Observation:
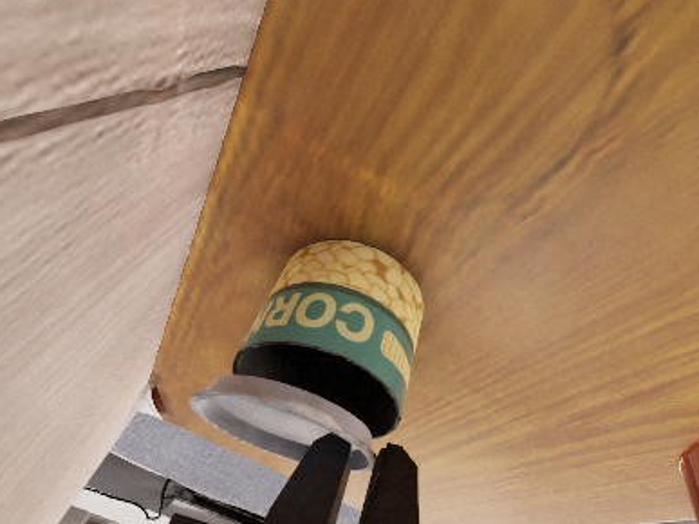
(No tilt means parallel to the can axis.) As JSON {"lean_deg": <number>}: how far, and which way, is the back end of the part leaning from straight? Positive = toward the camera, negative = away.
{"lean_deg": -9}
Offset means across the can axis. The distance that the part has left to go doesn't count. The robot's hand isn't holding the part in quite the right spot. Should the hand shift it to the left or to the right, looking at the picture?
It should shift it to the right.
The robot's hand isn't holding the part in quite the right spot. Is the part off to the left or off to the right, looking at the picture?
It's off to the left.
